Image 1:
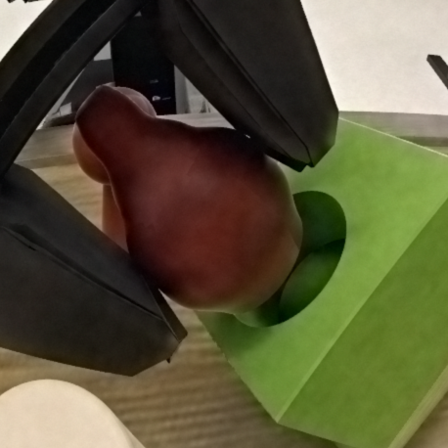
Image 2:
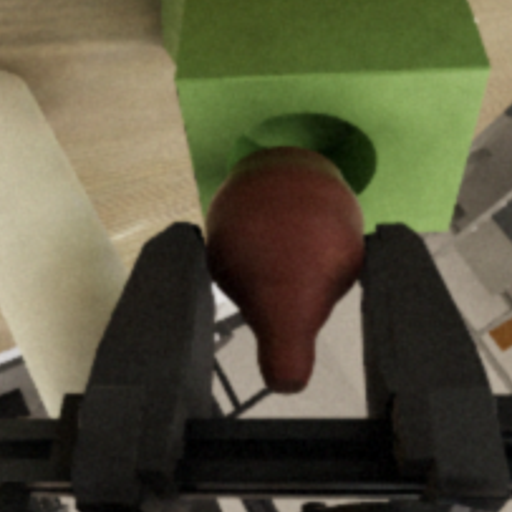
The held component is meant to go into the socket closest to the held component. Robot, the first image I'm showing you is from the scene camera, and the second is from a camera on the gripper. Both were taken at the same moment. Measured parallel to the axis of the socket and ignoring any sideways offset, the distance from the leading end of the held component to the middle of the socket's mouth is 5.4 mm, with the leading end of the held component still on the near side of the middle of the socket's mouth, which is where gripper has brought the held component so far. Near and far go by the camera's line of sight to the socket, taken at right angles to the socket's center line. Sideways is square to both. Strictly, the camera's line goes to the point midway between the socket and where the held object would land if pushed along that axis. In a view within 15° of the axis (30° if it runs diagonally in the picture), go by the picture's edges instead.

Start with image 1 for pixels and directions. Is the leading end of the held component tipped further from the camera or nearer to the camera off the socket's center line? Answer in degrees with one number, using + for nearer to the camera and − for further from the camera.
+1
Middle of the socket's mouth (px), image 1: [280, 254]
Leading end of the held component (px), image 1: [253, 256]
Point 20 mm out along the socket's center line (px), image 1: [219, 197]
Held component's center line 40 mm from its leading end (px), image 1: [107, 121]
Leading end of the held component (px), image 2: [283, 187]
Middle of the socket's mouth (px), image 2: [301, 167]
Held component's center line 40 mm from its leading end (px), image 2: [286, 360]
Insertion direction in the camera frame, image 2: [0.00, -0.76, 0.65]
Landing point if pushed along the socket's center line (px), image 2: [283, 168]
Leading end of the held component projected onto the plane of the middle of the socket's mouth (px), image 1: [269, 269]
